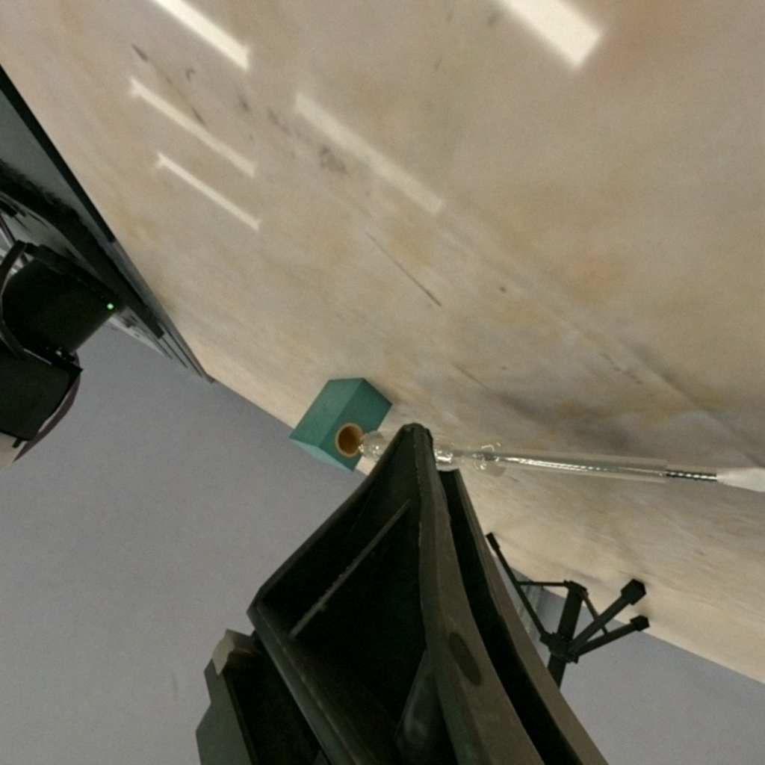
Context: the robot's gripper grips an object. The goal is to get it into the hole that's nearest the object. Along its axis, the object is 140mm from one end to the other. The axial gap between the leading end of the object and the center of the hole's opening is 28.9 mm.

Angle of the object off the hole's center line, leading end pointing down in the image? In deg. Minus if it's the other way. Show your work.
Leading end at [367, 445]
50 mm back along its center line: [441, 451]
If it were straight, that would be at [438, 461]
The difference has a component of 10.6 px up in the image
At about 2.64 px/mm, that's 10.6 / 2.64 = 4.0 mm
Its back end leans asin(4.0 / 50) = 5° that way, so its leading end points down in the image
=> +5
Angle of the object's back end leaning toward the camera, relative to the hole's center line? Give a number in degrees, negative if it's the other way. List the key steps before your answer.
If it were straight, the object would be seen about 34° from end-on
It's seen about 35° from end-on
Its back end leans 35 - 34 = 1° away from the camera, so its leading end points toward the camera
=> -1
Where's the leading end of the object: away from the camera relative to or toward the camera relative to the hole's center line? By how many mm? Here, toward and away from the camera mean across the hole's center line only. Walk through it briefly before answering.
Leading end at [367, 445], hole at [349, 440]
Gap along the axis ≈ 28.9 mm
Pushed straight in, it lands at [340, 438]
Its miss has a component of 9.6 px toward the camera
Scale that way ≈ 1.5 px/mm
Offset = 9.6 / 1.5 = 6.4 mm
=> toward, 6.4 mm
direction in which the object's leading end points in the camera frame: [-0.61, 0.10, 0.79]
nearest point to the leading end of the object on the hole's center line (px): [378, 446]
